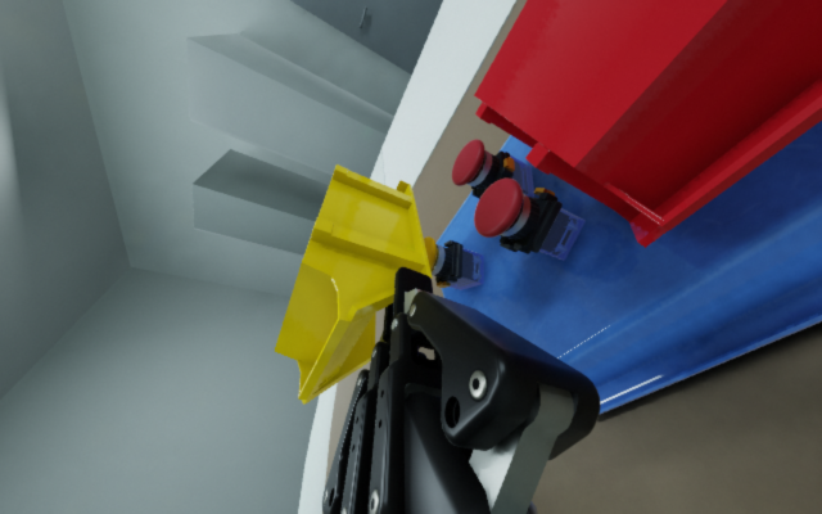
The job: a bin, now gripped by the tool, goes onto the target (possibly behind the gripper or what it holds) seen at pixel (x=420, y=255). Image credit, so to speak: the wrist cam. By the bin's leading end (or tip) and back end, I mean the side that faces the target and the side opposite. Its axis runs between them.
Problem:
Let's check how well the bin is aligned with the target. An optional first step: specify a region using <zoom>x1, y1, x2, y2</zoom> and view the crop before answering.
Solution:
<zoom>210, 140, 490, 420</zoom>
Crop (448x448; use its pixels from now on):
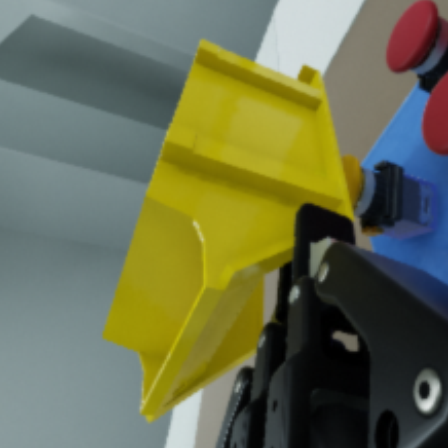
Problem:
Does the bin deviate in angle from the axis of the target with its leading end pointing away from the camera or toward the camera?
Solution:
Toward
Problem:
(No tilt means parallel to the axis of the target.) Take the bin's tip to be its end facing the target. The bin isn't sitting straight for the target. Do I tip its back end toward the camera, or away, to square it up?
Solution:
Toward
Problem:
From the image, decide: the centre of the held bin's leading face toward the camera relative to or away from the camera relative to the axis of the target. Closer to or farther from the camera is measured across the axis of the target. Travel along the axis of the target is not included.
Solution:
Away
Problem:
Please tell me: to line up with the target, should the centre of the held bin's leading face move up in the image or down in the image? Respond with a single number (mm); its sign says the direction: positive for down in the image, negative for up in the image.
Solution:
-15.4
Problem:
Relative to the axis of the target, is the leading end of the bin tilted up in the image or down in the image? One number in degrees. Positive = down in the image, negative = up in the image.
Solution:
2
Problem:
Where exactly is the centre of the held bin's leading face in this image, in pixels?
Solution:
(291,199)
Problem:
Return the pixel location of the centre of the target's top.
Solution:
(335,185)
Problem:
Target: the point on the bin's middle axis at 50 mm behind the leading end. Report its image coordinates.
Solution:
(210,174)
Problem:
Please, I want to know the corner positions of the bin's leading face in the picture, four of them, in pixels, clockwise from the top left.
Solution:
(321,71), (355,222), (255,355), (260,188)
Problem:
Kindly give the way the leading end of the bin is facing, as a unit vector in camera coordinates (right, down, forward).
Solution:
[0.89, 0.29, 0.36]
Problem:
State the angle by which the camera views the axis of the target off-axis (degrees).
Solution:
65°
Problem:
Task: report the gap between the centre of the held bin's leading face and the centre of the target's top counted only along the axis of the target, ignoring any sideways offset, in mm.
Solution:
19.7 mm
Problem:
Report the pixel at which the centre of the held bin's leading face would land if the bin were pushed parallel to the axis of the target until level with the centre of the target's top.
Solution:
(320,207)
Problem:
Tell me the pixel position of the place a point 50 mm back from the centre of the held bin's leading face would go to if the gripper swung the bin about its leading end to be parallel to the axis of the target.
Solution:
(210,176)
